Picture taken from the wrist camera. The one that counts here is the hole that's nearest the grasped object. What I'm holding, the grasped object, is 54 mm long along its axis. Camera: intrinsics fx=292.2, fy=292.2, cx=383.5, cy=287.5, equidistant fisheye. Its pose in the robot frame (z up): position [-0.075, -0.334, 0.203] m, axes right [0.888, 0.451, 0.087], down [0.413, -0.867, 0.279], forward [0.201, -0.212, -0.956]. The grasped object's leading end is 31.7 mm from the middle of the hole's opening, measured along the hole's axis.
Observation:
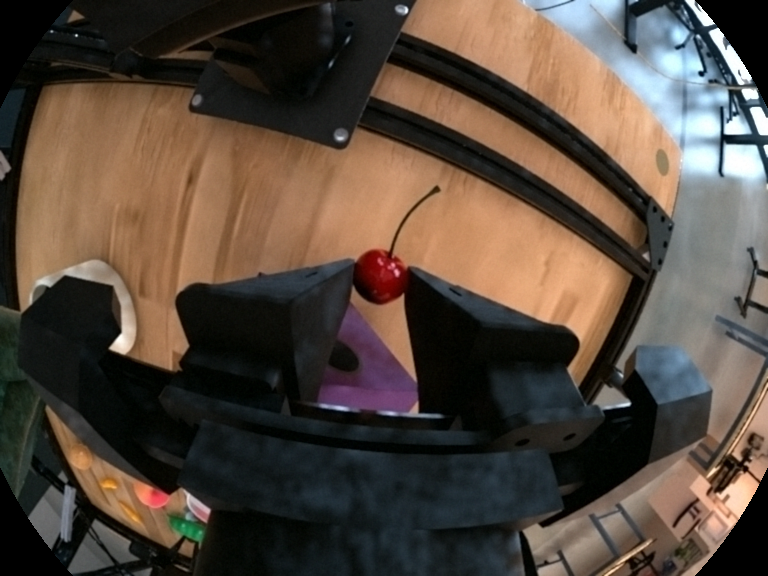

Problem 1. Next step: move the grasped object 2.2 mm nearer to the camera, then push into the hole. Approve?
Not yet. That move goes the wrong way. Tilt the grasped object's back end 8.8° further from the camera, pivoting on its leading end. Move the grasped object 2.2 mm further from the camera. Then push it straight in.

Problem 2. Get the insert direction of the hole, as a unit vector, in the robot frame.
[-0.05, -1.00, 0.00]

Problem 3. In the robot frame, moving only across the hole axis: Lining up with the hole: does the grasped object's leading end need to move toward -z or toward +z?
-z

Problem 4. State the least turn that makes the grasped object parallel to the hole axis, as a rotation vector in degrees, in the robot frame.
[-8, 0, -2]

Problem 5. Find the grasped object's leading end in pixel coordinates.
(368, 297)

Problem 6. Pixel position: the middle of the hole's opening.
(336, 353)

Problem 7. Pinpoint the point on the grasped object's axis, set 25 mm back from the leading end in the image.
(396, 246)

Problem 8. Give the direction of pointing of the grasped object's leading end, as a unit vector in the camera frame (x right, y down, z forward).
[-0.47, 0.81, 0.35]

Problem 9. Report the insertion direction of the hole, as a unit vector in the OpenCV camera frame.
[-0.50, 0.84, 0.20]

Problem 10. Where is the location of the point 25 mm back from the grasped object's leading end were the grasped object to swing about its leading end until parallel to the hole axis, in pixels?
(398, 246)

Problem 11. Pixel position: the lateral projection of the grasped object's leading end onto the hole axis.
(369, 296)

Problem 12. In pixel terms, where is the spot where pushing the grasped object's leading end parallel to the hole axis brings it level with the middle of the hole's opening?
(335, 354)
